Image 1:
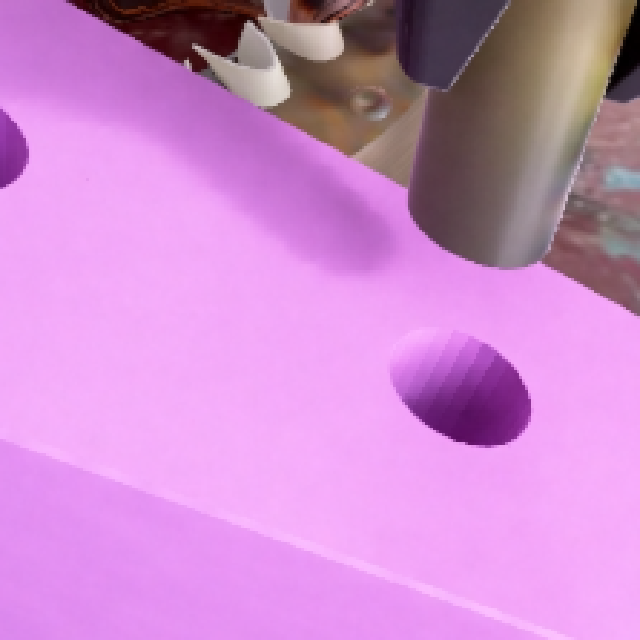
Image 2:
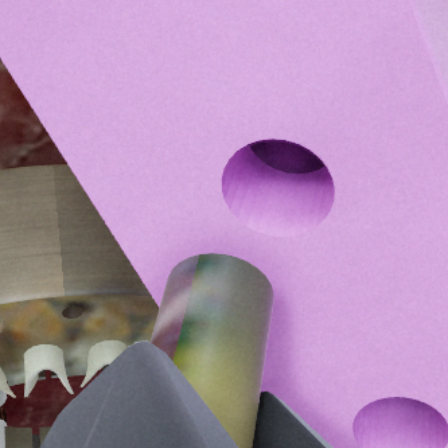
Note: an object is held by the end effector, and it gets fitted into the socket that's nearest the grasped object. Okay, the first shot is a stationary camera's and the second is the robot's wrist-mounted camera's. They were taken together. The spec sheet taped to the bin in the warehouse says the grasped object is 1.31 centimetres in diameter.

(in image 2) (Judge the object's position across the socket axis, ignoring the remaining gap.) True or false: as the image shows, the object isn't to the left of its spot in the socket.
False
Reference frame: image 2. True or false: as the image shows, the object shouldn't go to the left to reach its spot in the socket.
True
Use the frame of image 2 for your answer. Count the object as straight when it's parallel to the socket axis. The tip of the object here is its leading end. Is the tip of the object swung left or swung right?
It's swung left.
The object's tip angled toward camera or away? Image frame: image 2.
toward
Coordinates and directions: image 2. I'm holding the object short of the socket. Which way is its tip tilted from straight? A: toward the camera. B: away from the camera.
A
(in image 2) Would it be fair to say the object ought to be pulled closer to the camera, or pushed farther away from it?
pulled
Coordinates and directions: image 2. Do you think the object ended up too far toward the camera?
No
